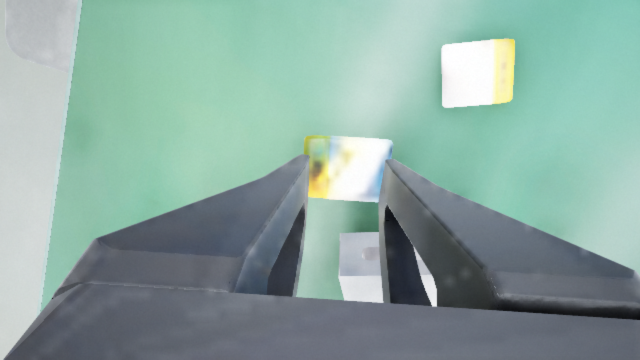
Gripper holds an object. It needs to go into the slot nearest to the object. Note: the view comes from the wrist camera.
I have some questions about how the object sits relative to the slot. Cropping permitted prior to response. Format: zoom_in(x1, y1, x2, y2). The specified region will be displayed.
zoom_in(200, 40, 480, 320)
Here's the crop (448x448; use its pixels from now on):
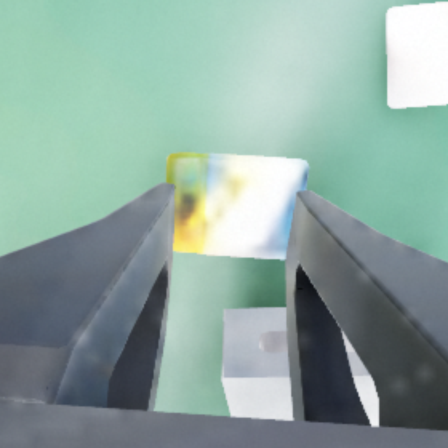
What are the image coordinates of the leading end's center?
x=228, y=253
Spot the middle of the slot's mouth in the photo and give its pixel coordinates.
x=317, y=340
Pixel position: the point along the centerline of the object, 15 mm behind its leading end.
x=234, y=190
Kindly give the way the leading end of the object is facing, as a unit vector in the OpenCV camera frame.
[-0.03, 0.75, 0.66]
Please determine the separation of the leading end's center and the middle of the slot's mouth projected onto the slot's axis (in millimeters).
33.7
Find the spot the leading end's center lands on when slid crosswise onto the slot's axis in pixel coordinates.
x=316, y=253
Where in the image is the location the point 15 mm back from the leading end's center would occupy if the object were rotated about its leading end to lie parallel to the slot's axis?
x=219, y=202
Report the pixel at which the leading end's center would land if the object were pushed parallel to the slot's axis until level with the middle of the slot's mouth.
x=244, y=339
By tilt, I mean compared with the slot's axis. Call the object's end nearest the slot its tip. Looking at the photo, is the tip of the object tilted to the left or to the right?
To the left.
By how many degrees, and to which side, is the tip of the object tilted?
10.3° to the left
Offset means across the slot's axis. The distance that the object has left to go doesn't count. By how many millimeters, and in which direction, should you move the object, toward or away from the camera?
1.8 mm toward the camera
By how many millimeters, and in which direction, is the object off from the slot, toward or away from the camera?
1.8 mm away from the camera
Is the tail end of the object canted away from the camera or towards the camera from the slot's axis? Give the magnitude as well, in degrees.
11.3° away
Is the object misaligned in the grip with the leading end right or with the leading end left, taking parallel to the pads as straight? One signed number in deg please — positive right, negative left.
0.0
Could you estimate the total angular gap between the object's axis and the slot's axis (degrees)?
15.2
